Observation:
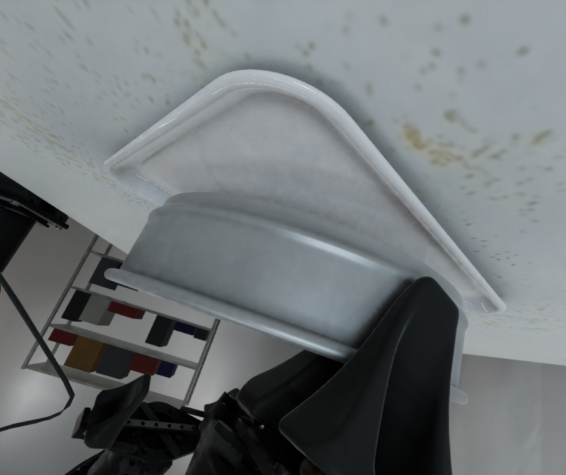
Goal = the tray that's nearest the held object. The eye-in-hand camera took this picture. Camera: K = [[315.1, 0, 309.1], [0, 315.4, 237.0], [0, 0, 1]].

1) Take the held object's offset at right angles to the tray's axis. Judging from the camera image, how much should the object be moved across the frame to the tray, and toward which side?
4 mm toward the right
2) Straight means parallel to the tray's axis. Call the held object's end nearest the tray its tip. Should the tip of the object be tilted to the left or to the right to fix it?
The tip should be tilted to the left.
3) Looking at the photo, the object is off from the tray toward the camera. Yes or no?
Yes
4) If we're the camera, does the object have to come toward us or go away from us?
away from us
